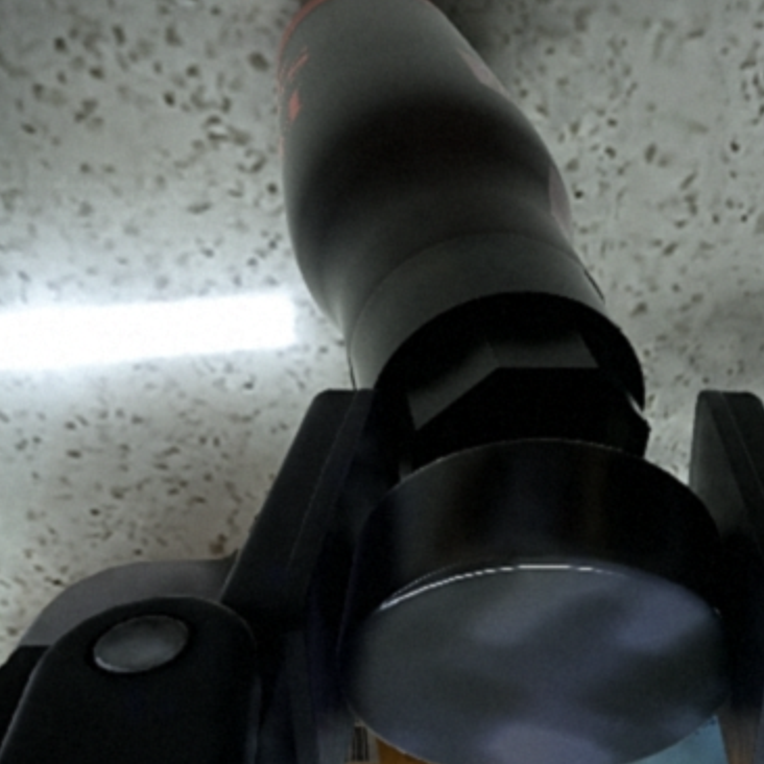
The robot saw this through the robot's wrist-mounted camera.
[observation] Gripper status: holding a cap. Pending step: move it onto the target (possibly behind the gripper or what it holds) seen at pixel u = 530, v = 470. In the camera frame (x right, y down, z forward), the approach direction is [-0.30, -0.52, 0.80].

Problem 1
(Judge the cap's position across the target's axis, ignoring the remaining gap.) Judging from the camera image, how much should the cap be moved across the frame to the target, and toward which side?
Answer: 2 mm toward the right
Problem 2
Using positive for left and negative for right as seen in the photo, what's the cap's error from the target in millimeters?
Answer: +2 mm
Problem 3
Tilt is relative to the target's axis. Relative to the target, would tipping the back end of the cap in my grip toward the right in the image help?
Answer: Yes
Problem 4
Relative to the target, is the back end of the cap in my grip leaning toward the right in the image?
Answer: No
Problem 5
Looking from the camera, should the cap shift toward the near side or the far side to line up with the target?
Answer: Far side
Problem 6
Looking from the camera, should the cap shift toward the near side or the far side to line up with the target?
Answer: Far side
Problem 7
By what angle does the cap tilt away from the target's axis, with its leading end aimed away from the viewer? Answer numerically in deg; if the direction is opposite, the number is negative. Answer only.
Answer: -5
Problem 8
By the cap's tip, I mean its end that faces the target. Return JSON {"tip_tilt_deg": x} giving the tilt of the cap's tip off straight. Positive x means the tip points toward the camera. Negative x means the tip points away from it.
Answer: {"tip_tilt_deg": 5}
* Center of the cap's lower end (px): (541, 563)
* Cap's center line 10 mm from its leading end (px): (541, 659)
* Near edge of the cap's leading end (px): (486, 438)
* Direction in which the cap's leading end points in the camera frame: [-0.06, -0.66, 0.75]
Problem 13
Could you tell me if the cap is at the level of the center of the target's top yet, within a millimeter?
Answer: No
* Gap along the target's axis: 0.017 m
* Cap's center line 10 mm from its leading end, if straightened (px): (570, 643)
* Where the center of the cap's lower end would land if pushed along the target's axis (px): (501, 455)
